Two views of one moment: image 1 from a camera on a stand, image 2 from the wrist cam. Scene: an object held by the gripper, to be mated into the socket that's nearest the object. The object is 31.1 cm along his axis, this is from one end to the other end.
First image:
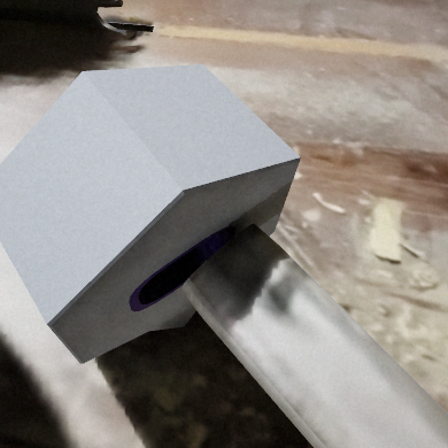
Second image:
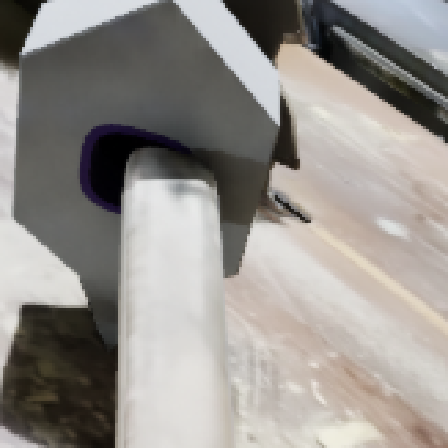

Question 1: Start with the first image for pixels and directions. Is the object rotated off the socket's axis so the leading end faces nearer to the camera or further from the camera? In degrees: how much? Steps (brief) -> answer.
If it were straight, the object would be seen about 74° from end-on
It's seen about 82° from end-on
Its tail end leans 82 - 74 = 8° further from the camera, so its leading end points nearer to the camera
So: 8° nearer
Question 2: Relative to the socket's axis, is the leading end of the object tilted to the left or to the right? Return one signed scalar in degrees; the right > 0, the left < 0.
-4
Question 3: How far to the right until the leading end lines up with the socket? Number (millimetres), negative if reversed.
-8.7
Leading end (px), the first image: (216, 255)
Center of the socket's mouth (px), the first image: (184, 269)
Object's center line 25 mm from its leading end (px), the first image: (288, 332)
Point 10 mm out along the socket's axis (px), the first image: (208, 300)
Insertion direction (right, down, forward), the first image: [-0.55, -0.69, 0.48]
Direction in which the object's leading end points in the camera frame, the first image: [-0.64, -0.68, 0.35]
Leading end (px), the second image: (169, 179)
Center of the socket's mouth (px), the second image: (138, 175)
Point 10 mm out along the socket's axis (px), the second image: (136, 192)
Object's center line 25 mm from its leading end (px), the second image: (171, 235)
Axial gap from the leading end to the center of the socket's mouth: 2.3 mm
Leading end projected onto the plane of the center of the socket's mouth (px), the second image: (169, 175)
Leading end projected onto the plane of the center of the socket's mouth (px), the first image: (210, 248)
